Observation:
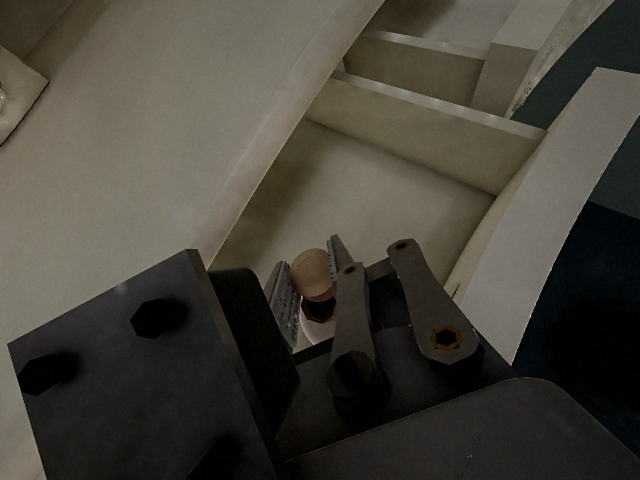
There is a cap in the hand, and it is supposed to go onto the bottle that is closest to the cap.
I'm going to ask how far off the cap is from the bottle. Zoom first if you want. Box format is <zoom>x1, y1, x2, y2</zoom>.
<zoom>290, 210, 420, 340</zoom>
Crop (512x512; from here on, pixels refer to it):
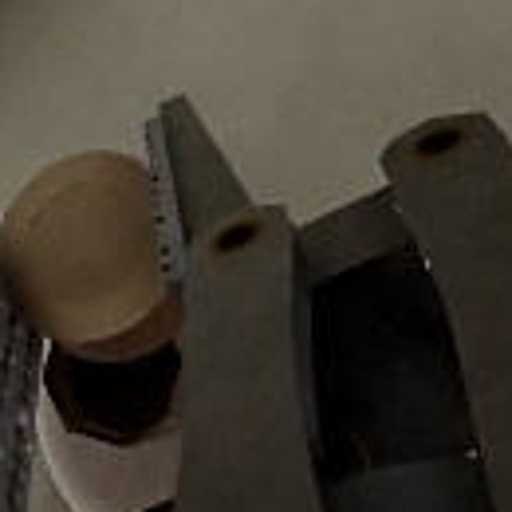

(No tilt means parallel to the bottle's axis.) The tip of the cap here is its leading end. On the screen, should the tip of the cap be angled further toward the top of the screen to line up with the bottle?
Yes

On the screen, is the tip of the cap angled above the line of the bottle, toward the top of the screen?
No

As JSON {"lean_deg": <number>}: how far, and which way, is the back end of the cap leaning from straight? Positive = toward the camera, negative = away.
{"lean_deg": -5}

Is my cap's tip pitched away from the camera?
No.
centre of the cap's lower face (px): [118, 269]
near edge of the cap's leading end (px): [203, 295]
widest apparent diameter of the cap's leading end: 187 px
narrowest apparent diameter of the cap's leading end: 167 px
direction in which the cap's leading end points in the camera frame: [0.33, 0.41, 0.85]
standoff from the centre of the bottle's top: 7.7 mm
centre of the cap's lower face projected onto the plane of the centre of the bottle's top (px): [131, 276]
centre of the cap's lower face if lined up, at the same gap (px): [95, 366]
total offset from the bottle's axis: 15.2 mm
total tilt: 8°
